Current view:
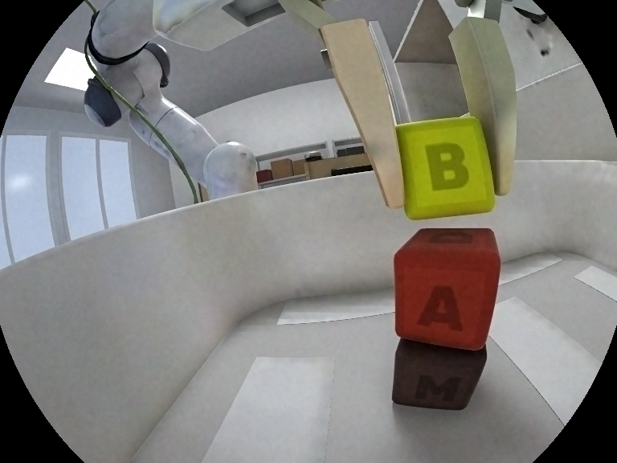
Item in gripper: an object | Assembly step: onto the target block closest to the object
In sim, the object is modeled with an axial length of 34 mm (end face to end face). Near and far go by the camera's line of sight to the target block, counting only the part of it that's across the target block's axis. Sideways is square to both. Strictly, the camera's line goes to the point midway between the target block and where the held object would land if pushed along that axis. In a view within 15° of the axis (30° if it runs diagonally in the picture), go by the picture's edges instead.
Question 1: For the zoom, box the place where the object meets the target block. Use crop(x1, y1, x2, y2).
crop(320, 70, 540, 290)
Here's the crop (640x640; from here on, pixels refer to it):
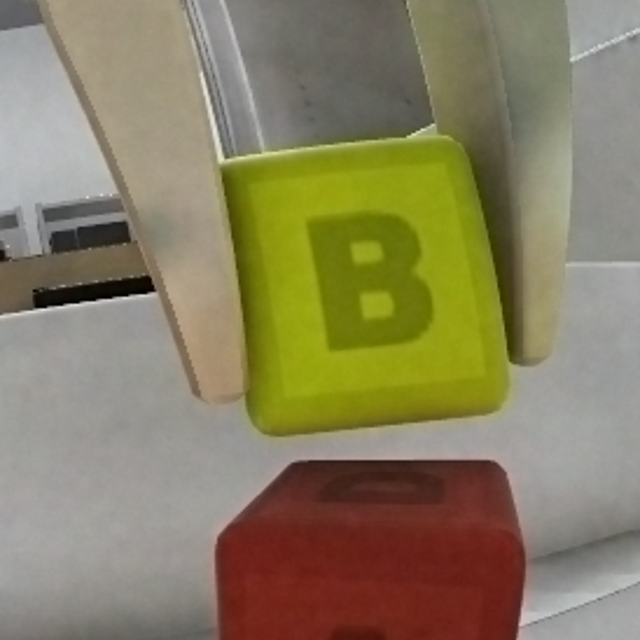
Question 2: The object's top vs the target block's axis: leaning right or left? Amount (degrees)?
left, 2.1°
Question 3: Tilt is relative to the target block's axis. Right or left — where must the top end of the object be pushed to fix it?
It must be pushed to the right.
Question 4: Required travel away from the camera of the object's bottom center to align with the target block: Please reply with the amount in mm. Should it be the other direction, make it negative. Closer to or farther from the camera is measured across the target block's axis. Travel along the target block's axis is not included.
-15.2
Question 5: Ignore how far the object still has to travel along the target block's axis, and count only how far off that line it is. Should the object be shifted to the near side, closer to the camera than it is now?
Yes
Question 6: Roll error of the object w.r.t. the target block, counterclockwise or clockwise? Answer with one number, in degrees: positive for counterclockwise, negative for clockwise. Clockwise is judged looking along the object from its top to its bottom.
18.9
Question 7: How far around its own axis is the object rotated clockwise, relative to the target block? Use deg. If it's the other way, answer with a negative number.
-18.9
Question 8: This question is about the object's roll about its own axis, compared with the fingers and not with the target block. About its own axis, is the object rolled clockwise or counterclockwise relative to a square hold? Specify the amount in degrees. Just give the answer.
clockwise, 7.9°
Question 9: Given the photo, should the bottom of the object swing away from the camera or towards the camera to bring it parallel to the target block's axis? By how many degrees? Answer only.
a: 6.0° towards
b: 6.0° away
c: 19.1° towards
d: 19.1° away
b
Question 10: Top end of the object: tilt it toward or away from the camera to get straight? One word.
toward
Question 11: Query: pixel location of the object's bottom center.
(365, 419)
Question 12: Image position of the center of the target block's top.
(381, 486)
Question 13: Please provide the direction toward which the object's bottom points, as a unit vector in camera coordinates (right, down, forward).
[0.14, 0.99, 0.07]
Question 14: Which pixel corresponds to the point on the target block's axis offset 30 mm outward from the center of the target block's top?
(356, 227)
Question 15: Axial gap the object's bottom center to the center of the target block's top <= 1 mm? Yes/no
no
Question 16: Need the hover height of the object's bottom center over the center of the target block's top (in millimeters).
5.4 mm
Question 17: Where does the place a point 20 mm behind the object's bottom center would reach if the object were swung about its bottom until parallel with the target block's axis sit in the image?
(350, 274)
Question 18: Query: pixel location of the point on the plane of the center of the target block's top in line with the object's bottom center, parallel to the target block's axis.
(367, 458)
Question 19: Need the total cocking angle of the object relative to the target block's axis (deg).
6.3°
